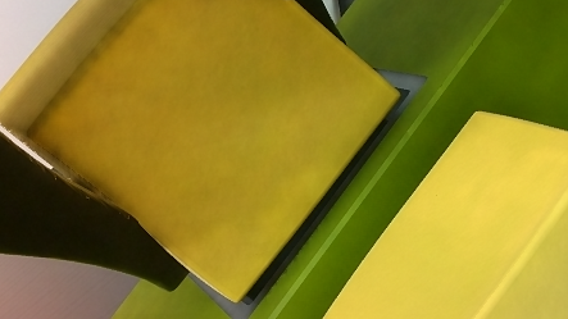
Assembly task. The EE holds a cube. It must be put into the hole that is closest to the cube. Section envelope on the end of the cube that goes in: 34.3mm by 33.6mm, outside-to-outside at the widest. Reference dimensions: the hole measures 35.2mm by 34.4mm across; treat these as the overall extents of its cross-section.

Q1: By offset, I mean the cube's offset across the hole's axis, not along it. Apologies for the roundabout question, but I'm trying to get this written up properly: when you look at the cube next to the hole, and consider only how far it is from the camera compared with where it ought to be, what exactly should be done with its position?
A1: Move it farther from the camera
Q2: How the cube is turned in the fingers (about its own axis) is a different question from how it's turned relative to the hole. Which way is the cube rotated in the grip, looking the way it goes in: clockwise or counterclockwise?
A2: clockwise
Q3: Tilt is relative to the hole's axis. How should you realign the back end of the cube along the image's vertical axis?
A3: Tilt it down
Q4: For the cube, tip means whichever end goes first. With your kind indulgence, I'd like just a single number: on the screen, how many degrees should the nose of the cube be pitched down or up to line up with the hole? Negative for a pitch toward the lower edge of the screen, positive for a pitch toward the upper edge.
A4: +2°
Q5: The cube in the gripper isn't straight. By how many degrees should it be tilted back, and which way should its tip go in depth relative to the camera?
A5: 4°, tip toward the camera
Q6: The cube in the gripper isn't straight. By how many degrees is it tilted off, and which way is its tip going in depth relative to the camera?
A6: 4°, tip away from the camera
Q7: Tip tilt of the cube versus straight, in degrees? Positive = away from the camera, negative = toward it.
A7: +4°
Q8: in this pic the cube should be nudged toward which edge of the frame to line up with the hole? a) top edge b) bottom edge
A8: a
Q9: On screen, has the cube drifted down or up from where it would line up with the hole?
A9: Down
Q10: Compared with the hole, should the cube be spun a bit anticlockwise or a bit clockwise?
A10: clockwise
